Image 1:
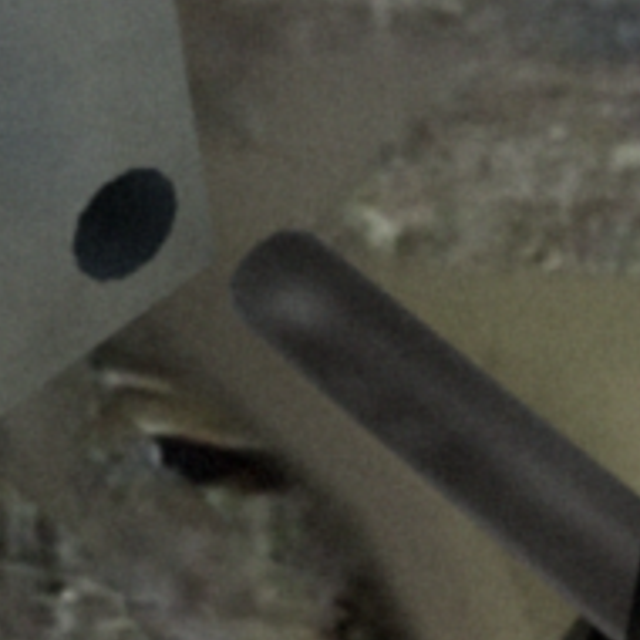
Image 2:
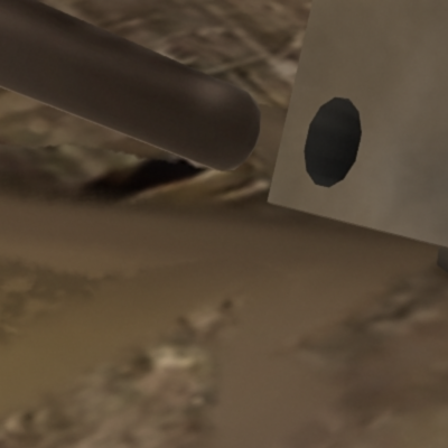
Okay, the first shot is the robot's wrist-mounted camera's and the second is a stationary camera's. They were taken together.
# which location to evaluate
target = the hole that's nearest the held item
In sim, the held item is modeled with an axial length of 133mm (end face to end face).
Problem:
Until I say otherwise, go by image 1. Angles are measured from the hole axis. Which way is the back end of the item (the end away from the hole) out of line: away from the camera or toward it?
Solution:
Away from the camera
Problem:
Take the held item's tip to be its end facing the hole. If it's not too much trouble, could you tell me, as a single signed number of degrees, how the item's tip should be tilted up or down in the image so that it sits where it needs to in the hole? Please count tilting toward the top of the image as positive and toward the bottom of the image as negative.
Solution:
-9.4°
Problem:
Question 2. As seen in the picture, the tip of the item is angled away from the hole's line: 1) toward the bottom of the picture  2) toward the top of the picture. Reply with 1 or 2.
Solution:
2
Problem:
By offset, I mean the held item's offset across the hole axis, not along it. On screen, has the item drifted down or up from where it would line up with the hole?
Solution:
Up
